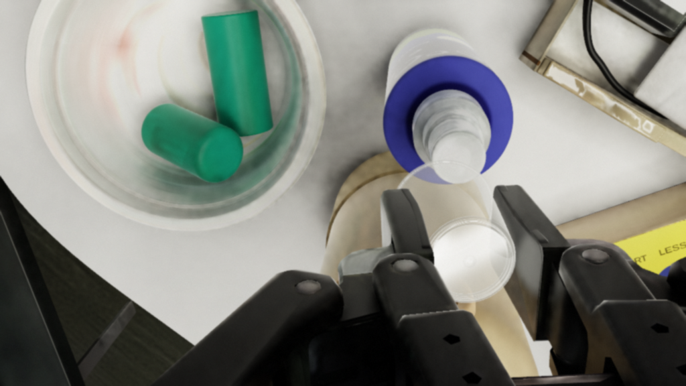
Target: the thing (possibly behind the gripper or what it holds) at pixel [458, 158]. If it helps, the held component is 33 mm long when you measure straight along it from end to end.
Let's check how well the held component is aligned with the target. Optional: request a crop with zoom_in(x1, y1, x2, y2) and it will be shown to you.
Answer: zoom_in(320, 100, 540, 320)
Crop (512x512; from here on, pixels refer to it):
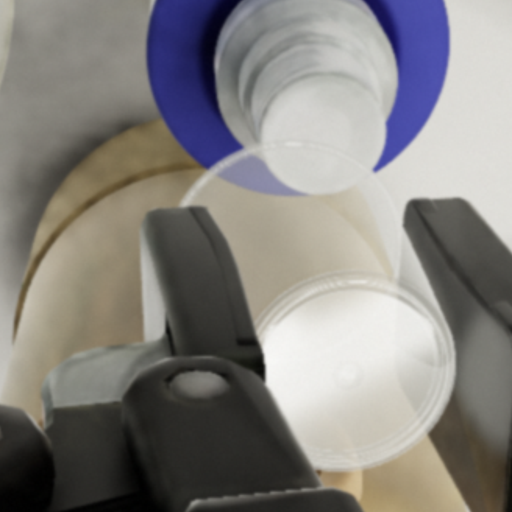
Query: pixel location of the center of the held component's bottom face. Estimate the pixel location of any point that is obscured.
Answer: (284, 253)
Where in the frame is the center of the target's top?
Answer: (322, 135)
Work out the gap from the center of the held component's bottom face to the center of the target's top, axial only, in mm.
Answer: 39
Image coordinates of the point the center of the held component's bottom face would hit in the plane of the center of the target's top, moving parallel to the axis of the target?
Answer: (267, 157)
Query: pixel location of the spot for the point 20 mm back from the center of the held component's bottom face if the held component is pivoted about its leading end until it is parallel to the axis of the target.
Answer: (295, 318)
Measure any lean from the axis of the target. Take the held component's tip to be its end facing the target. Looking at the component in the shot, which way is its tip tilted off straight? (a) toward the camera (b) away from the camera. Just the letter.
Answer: a
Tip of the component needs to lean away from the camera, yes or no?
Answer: Yes
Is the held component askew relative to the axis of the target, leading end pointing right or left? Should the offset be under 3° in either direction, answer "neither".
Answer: left
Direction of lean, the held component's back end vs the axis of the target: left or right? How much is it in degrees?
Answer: 7° right
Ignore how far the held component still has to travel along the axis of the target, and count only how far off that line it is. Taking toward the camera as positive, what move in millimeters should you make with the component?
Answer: 1 mm
